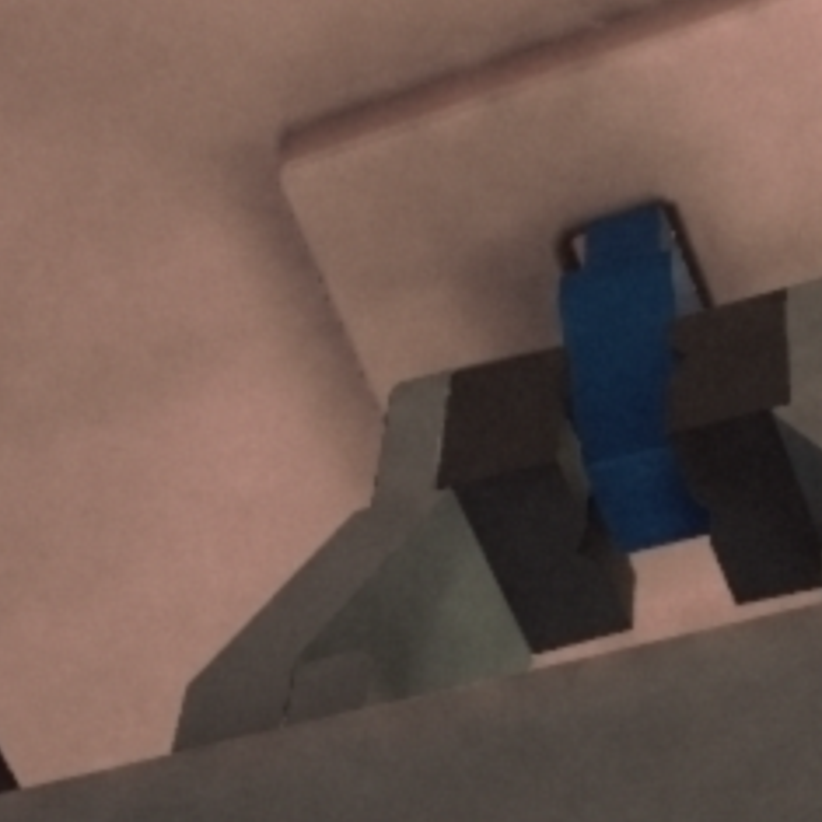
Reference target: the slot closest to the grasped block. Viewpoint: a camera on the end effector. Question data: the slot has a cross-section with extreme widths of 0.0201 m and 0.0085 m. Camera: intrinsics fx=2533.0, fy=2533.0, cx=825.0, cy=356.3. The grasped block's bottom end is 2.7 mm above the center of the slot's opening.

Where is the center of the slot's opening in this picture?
(657, 328)
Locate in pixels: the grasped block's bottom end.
(658, 296)
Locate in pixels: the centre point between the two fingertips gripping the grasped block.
(653, 381)
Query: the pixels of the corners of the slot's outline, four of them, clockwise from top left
(568, 240), (664, 208), (743, 412), (651, 442)
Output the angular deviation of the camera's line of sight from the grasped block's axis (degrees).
36°
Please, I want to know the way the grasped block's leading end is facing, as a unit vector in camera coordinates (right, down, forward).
[-0.04, -0.61, 0.79]
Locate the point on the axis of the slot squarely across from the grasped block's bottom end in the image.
(657, 340)
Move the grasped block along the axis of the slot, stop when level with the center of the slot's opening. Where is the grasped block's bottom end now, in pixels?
(658, 283)
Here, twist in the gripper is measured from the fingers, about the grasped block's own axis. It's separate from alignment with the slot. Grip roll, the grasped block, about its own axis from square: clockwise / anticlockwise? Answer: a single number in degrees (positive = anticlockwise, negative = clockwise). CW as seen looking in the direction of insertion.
1
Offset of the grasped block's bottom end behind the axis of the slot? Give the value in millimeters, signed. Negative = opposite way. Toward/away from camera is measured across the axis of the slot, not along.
-4
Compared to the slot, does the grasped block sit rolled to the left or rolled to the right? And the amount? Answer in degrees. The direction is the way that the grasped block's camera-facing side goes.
right, 1°
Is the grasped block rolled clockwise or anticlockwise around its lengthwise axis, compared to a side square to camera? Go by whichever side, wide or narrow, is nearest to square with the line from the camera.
anticlockwise
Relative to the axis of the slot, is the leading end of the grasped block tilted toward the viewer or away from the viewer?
toward
